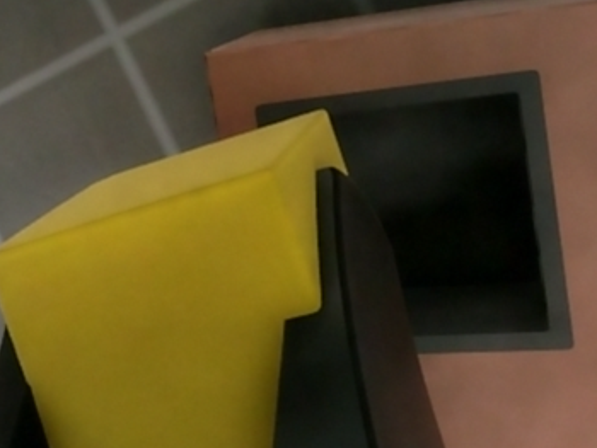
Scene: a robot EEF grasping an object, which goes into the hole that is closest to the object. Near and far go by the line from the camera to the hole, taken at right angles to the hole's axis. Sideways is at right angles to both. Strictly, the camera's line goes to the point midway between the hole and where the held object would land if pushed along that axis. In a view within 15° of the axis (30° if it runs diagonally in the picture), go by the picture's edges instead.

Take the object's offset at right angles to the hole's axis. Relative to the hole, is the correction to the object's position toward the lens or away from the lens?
Toward the lens
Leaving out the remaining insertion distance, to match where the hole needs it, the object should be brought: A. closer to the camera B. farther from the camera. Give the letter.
A
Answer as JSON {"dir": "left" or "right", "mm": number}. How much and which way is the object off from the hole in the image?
{"dir": "left", "mm": 17.4}
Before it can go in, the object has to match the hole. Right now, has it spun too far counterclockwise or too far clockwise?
counterclockwise
